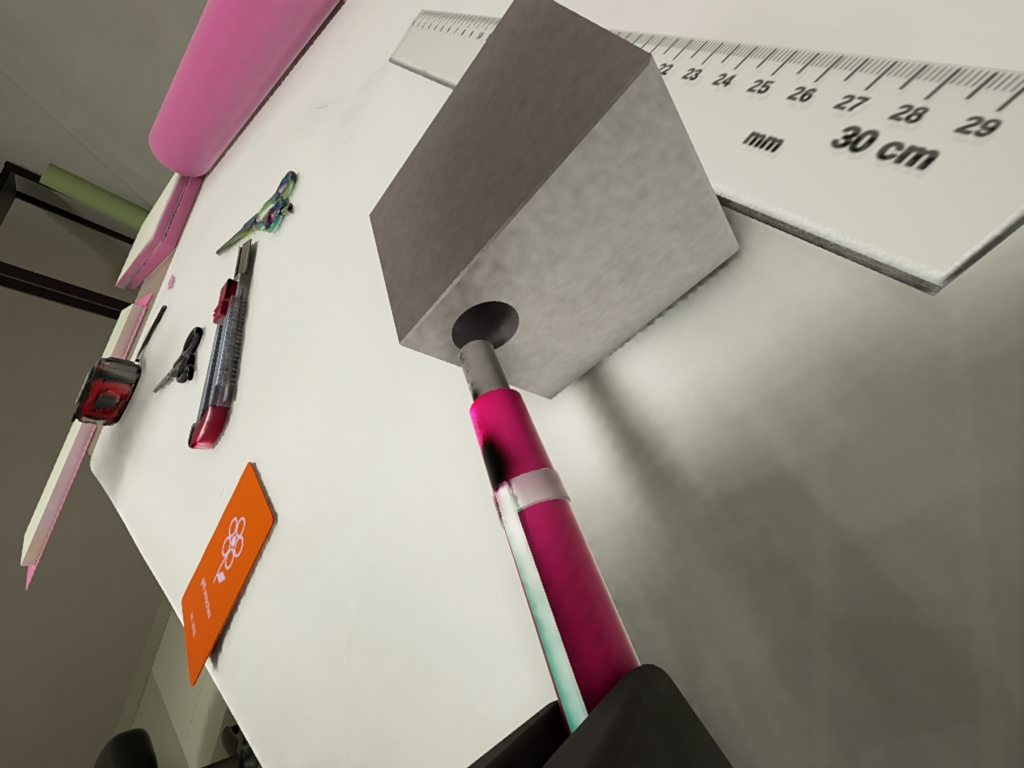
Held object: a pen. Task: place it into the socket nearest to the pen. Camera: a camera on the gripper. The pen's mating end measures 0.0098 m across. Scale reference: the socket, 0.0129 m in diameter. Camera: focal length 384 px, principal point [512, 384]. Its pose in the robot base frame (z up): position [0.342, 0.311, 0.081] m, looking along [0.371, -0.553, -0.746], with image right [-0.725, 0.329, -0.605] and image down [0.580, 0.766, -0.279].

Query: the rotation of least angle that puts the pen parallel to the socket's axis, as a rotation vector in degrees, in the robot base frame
[-2, 0, -1]
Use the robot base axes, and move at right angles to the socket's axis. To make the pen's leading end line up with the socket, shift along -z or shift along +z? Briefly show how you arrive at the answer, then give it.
Move right ≈ 3.4 mm, along [-0.88, 0.00, -0.48]
Move to the far side ≈ -4.5 mm, along [0.48, 0.00, -0.88]
z: 3.4 × -0.48 + -4.5 × -0.88 = 2.3 mm
Answer: +z
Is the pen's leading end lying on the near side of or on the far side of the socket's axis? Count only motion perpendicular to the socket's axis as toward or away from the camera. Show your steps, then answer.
Leading end at [475, 351], socket at [486, 328]
Gap along the axis ≈ 0.2 mm
Pushed straight in, it lands at [475, 350]
Its miss has a component of 16.1 px to the far side
Scale that way ≈ 3.56 px/mm
Offset = 16.1 / 3.56 = 4.5 mm
Answer: far side
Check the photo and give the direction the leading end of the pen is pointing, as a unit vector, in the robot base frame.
[0.01, -1.00, -0.03]
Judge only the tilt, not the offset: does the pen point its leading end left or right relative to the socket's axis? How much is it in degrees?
0°
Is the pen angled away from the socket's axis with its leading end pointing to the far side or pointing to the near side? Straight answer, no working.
far side
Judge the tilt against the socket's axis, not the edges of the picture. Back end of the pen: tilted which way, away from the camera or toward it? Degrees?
Toward the camera, 2°
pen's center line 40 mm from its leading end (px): [555, 563]
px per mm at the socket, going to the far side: 3.7
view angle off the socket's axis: 47°
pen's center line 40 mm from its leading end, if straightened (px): [557, 564]
